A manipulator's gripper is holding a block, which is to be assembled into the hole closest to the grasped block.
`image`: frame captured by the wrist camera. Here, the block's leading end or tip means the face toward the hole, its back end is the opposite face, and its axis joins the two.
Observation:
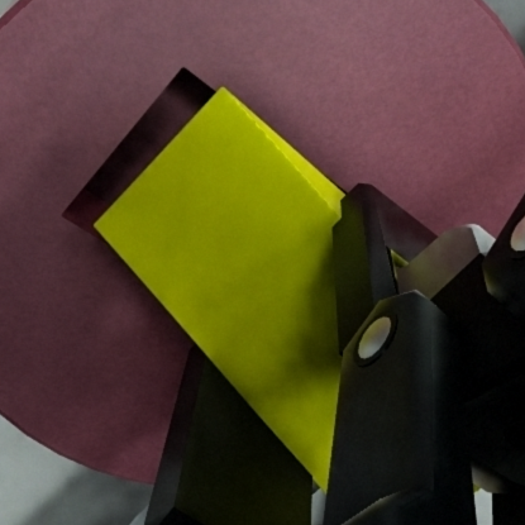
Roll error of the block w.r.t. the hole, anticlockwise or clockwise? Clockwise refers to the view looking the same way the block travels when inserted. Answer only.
Clockwise
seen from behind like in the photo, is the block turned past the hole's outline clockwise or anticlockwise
clockwise
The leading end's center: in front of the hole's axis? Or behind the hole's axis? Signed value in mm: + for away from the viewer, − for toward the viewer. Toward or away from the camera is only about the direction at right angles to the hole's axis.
1.3
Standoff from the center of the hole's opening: 12.7 mm
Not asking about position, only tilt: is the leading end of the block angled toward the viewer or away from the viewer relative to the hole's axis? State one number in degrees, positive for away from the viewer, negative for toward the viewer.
4.6
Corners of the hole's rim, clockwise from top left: [183, 66], [447, 269], [339, 385], [58, 216]
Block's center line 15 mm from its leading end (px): [306, 335]
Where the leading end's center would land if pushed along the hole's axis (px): [292, 244]
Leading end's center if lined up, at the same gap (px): [284, 282]
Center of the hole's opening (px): [271, 245]
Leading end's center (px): [307, 281]
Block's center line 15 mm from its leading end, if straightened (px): [330, 334]
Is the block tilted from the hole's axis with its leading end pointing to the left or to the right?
Right
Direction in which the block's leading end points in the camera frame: [-0.06, -0.38, 0.92]
